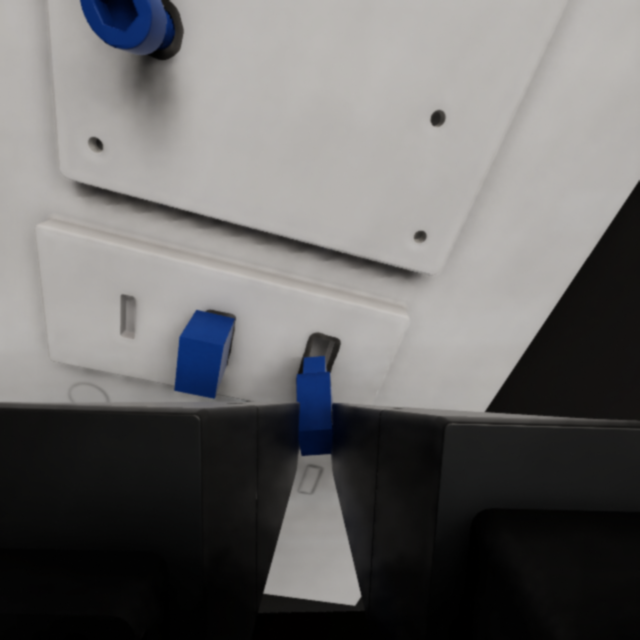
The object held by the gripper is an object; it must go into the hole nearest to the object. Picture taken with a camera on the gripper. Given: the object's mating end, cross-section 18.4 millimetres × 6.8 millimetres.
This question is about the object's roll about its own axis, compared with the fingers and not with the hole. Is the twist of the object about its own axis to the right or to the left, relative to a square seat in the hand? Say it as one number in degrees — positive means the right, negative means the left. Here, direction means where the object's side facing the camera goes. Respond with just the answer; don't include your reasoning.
-8
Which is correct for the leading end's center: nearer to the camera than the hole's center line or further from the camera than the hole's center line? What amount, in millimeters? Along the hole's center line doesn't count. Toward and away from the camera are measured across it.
1 mm further
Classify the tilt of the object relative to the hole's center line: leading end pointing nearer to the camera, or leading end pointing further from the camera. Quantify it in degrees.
1 degree nearer
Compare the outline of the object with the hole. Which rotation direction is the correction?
Clockwise
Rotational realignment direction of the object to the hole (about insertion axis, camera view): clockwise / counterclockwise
clockwise
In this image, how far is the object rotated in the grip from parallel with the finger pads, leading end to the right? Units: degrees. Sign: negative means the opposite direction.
0
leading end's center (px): (317, 379)
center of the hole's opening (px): (317, 362)
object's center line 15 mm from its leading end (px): (316, 412)
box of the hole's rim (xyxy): [300, 337, 336, 385]
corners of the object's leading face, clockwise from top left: (303, 357), (324, 355), (329, 399), (310, 400)
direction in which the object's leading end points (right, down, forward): [0.00, -0.51, 0.86]
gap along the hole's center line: 9 mm
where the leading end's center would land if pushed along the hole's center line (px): (317, 363)
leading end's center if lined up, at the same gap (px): (317, 377)
